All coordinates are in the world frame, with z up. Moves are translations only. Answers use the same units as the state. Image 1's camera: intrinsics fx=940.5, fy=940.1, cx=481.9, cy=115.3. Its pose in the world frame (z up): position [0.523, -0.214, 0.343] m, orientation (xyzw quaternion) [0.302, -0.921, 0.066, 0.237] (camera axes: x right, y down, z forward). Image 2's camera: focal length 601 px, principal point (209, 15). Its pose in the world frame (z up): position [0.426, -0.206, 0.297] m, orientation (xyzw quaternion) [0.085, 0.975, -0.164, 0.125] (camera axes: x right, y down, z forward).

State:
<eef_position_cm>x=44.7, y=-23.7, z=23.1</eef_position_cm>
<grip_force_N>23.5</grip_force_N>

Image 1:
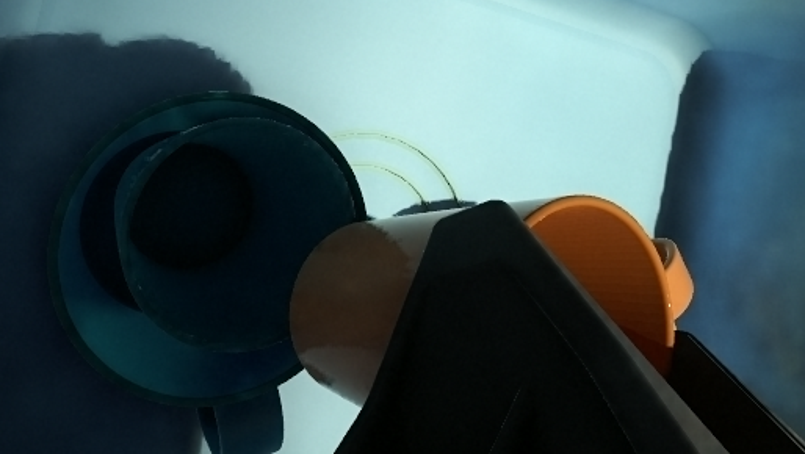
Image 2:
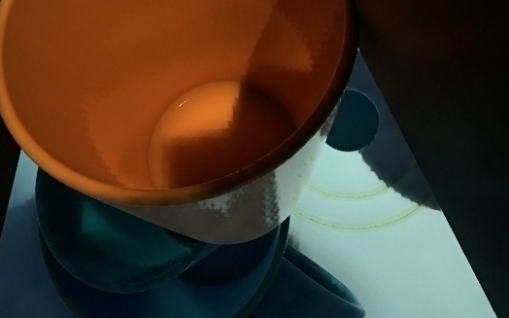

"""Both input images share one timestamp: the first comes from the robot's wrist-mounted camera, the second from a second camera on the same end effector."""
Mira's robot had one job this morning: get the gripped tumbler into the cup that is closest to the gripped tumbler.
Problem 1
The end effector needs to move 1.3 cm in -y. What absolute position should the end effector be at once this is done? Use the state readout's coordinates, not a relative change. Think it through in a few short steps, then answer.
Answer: Now at x=44.7, y=-23.7, z=23.1
Move by x=0.0, y=-1.3, z=0.0
x: 44.7 + 0.0 = 44.7
y: -23.7 - 1.3 = -25.0
z: 23.1 + 0.0 = 23.1
Final answer: x=44.7, y=-25.0, z=23.1
